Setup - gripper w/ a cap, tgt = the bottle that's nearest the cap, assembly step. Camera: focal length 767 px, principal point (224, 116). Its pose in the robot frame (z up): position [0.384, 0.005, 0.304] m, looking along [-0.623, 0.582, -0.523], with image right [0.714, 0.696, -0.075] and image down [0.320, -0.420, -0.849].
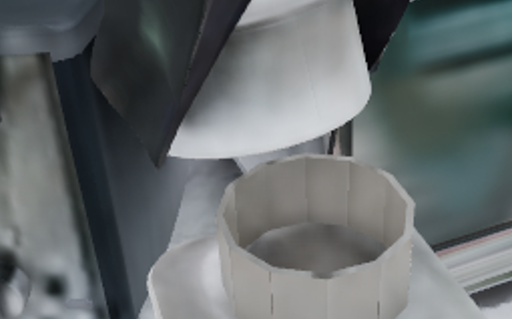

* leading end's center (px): (254, 113)
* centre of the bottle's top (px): (314, 209)
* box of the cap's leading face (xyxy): [141, 73, 372, 163]
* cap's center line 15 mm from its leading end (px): (238, 33)
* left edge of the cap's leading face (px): (141, 133)
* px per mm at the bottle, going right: 5.4
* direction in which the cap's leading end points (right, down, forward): [0.20, 0.92, 0.32]
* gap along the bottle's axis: 18.2 mm
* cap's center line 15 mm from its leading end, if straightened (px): (250, 38)
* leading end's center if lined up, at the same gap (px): (313, 127)
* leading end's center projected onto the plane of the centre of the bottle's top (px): (259, 193)

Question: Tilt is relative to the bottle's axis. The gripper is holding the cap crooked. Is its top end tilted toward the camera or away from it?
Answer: away

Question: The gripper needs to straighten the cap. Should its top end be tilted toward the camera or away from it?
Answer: toward

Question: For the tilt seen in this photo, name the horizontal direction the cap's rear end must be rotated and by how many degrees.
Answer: Right, 8°

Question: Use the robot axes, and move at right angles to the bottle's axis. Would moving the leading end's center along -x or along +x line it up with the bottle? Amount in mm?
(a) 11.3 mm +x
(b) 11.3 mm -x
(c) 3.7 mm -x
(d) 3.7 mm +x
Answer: a

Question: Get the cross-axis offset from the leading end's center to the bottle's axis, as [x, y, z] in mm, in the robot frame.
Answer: [11.3, 2.7, 0.0]

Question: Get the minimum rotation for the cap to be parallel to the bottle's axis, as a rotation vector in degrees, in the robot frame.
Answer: [3, 14, 0]

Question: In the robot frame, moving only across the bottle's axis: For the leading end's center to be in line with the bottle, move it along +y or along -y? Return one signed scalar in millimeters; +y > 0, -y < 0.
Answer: 2.7

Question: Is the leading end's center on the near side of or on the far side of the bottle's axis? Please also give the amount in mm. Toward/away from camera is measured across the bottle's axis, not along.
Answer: far side, 5.5 mm

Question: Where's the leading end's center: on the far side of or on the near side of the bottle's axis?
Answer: far side

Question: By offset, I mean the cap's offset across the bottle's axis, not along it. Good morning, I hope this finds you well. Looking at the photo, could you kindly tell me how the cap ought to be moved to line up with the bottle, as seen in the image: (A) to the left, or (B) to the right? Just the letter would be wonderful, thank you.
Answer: B

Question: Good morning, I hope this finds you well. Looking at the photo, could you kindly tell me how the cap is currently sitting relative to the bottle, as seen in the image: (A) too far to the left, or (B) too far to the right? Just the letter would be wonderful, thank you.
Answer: A
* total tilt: 14°
